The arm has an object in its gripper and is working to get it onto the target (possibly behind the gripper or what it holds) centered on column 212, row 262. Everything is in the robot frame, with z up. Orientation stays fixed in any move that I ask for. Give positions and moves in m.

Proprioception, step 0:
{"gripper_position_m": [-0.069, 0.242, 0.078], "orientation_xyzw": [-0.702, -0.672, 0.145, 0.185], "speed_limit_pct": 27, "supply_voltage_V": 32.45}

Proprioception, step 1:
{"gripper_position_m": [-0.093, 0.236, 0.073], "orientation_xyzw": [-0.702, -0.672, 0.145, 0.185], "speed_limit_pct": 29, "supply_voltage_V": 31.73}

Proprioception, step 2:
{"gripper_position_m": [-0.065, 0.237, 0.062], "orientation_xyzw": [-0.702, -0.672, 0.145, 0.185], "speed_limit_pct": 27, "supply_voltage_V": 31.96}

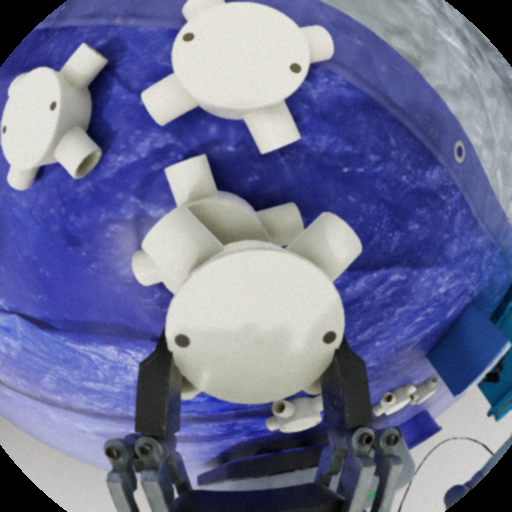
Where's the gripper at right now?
[-0.065, 0.237, 0.062]
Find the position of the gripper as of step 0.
[-0.069, 0.242, 0.078]
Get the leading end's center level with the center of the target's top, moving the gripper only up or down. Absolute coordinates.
[-0.065, 0.237, 0.043]
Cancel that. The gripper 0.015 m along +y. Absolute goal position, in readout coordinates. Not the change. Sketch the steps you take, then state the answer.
Now at [-0.065, 0.237, 0.062]
Move by [0.000, 0.015, 0.000]
x: -0.065 + 0.000 = -0.065
y: 0.237 + 0.015 = 0.252
z: 0.062 + 0.000 = 0.062
Final answer: [-0.065, 0.252, 0.062]
